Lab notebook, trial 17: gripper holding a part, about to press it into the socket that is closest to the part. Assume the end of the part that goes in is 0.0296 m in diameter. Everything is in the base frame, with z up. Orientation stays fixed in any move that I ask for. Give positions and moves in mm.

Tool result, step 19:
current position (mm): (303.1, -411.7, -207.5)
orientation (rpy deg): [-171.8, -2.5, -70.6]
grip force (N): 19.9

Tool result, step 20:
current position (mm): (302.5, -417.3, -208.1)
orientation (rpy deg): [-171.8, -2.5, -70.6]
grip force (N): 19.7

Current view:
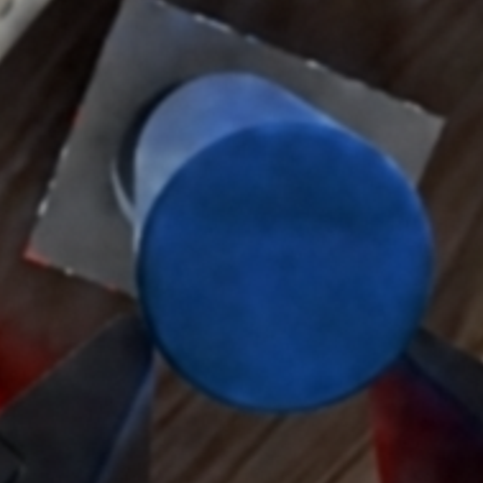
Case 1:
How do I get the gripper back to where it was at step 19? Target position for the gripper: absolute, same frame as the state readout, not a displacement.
(303.1, -411.7, -207.5)

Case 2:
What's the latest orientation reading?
[-171.8, -2.5, -70.6]
